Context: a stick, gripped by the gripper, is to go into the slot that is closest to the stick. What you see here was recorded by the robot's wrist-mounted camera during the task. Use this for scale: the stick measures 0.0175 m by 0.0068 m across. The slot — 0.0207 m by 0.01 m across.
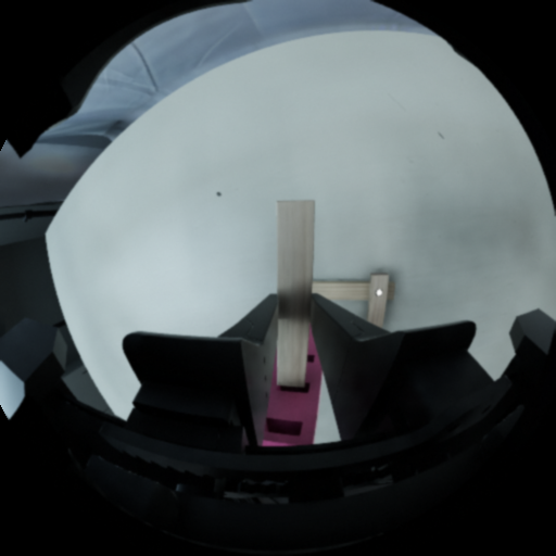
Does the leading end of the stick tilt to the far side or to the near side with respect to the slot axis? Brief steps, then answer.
If it were straight, the stick would be seen about 48° from end-on
It's seen about 44° from end-on
Its tail end leans 48 - 44 = 4° to the near side, so its leading end points to the far side
=> Far side
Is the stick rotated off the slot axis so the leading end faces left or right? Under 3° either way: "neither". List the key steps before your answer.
Leading end at (291, 383)
50 mm back along its center line: (293, 317)
If it were straight, that would be at (287, 315)
The difference has a component of 6.3 px right
At about 1.83 px/mm, that's 6.3 / 1.83 = 3.4 mm
Its tail end leans asin(3.4 / 50) = 4° that way, so its leading end points left
=> Left
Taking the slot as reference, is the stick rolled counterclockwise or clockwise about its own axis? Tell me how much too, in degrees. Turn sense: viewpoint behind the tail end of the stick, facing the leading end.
Counterclockwise, 8°
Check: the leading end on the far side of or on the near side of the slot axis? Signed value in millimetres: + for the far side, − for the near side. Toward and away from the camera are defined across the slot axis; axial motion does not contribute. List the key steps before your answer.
Leading end at (291, 383), slot at (293, 386)
Gap along the axis ≈ 1.1 mm
Pushed straight in, it lands at (291, 384)
Its miss has a component of 2.2 px to the far side
Scale that way ≈ 0.99 px/mm
Offset = 2.2 / 0.99 = 2.2 mm
=> 2.2
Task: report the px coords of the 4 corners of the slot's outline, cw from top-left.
(279, 380), (310, 382), (308, 393), (276, 390)
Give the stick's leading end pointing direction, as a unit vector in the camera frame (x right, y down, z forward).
[0.00, 0.96, 0.29]
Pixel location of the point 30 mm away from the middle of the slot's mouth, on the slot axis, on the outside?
(291, 349)
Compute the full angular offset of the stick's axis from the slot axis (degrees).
6°
